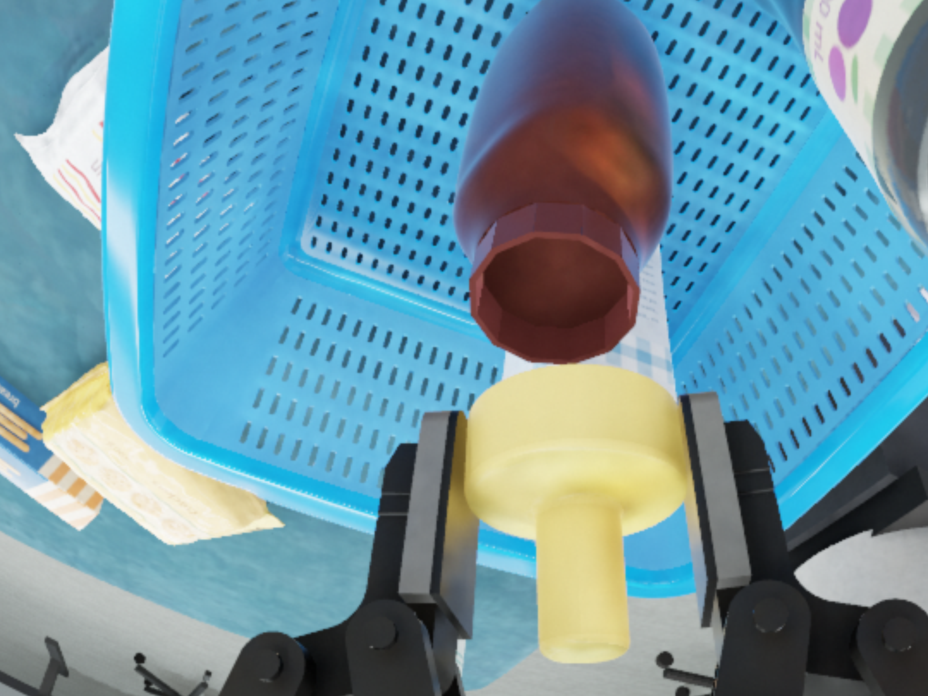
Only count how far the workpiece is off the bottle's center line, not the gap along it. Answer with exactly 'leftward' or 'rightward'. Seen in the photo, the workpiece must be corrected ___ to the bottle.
leftward
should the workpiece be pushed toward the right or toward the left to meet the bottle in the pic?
toward the left
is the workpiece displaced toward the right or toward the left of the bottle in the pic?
toward the right
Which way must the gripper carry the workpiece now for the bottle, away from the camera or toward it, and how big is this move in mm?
Toward the camera, 13.4 mm.
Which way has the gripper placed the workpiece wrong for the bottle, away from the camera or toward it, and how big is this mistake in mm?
Away from the camera, 13.4 mm.
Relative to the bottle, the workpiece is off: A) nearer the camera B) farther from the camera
B
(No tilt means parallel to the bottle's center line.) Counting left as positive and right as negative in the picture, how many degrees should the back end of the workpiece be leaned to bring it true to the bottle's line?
4°
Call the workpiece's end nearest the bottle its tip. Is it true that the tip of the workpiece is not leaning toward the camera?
No
